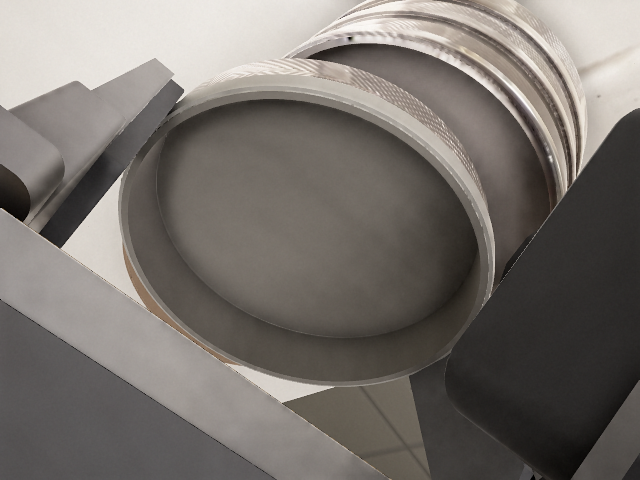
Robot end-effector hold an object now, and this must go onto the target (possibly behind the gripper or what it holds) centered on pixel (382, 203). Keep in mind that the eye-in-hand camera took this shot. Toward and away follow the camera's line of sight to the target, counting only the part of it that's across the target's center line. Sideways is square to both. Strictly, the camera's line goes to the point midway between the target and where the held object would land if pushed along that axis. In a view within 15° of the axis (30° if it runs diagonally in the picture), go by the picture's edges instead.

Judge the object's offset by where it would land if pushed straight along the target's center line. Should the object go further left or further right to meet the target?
right

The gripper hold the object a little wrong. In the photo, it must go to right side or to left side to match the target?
Right side

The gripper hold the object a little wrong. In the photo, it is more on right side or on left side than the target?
Left side

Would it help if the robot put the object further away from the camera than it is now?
No

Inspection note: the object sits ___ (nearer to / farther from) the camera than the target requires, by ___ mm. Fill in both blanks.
Farther from, 5.7 mm

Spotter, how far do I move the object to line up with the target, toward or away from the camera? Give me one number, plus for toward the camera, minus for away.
+5.7 mm

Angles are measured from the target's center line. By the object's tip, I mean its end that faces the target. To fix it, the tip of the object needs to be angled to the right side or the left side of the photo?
It needs to be angled to the right side.

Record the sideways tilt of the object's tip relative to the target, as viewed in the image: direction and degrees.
Left, 13°
